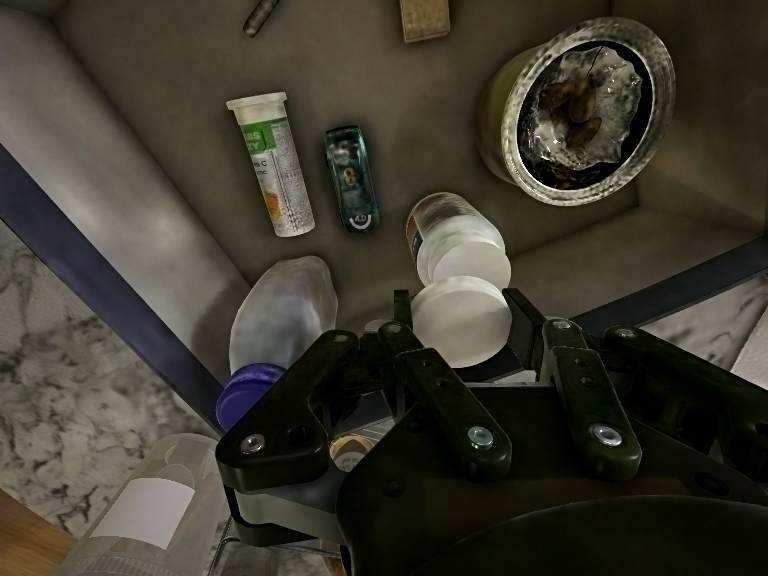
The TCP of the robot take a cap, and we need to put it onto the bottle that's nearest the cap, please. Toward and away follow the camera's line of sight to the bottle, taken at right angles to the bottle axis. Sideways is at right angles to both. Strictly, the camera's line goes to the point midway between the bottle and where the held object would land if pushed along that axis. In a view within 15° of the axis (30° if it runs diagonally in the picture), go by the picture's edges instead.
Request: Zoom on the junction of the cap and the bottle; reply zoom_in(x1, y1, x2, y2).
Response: zoom_in(320, 200, 570, 450)
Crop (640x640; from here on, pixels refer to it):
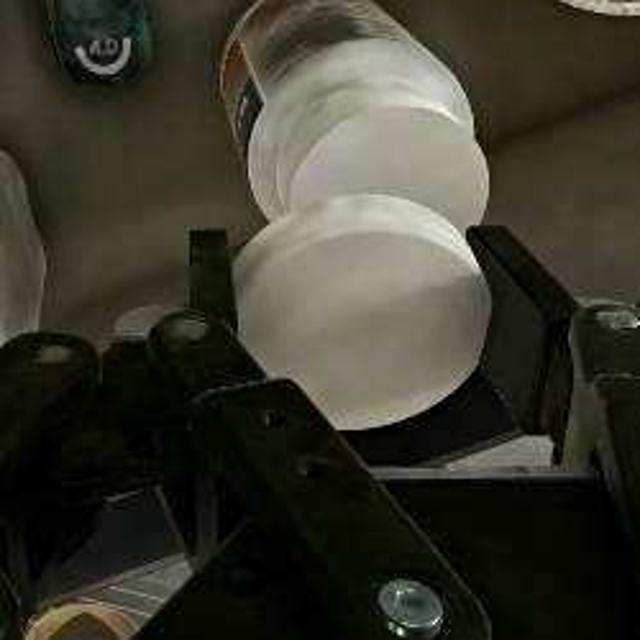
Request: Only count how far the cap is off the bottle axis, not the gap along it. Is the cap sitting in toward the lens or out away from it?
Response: out
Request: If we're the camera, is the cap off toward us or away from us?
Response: away from us
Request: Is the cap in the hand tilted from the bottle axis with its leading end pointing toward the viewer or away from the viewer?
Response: toward
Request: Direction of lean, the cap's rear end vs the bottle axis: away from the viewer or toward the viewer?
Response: away
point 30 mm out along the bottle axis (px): (432, 275)
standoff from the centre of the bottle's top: 23 mm
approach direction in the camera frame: [-0.03, -0.45, 0.89]
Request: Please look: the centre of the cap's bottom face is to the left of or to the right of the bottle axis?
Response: left
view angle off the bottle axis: 29.6°
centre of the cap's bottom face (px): (347, 301)
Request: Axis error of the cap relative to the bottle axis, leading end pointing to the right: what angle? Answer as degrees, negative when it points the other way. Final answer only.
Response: 4.6
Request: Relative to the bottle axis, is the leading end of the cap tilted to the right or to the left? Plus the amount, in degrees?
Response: 4.6° right
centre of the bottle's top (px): (388, 201)
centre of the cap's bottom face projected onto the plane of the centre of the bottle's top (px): (323, 241)
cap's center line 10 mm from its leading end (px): (357, 337)
